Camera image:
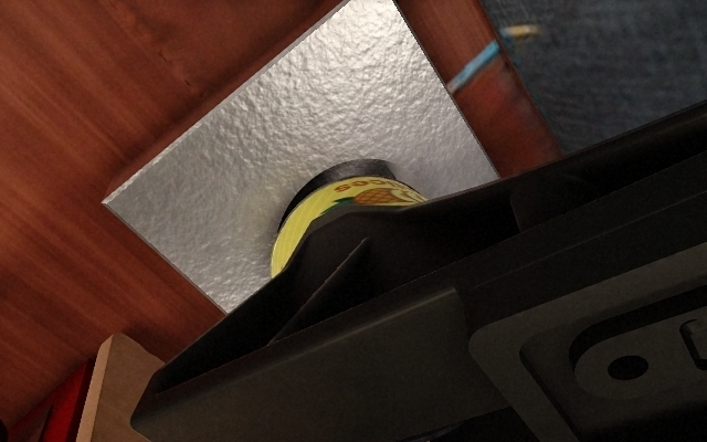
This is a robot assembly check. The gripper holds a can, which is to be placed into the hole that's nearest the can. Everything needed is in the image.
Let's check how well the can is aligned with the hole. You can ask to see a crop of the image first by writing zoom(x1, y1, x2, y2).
zoom(180, 102, 520, 442)
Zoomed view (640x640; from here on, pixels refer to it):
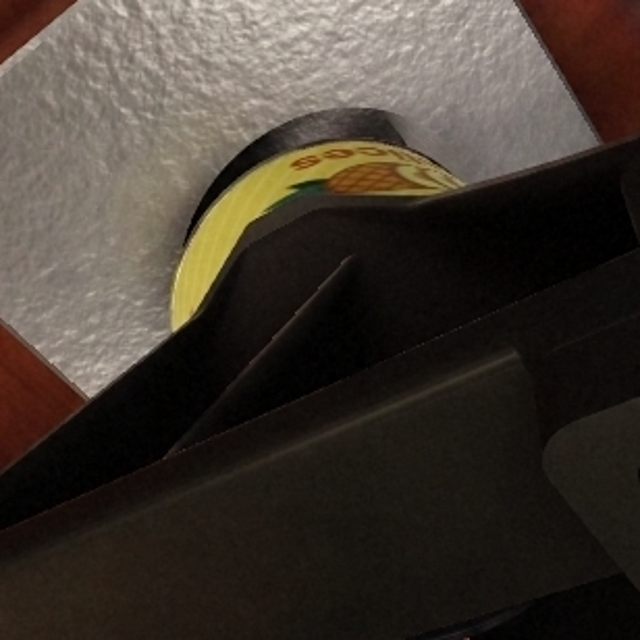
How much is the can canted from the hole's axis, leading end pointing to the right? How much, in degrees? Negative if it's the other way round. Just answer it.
3
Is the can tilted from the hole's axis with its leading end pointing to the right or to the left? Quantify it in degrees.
right, 3°
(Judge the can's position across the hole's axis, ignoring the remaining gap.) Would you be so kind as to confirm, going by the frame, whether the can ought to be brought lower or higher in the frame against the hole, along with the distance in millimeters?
Higher, 3 mm
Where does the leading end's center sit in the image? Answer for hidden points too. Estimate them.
[338, 301]
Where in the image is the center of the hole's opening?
[343, 269]
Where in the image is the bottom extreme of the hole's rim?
[342, 417]
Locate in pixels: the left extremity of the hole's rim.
[178, 290]
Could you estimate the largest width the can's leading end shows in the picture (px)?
339 px
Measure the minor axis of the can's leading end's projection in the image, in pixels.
295 px
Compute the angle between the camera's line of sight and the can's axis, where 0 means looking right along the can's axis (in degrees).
29°
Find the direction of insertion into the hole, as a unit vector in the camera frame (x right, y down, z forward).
[-0.34, -0.29, 0.90]
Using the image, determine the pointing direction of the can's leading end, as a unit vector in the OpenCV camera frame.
[-0.28, -0.32, 0.91]
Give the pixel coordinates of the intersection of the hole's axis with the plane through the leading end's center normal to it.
[358, 283]
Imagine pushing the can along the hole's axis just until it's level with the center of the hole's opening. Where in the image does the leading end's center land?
[324, 286]
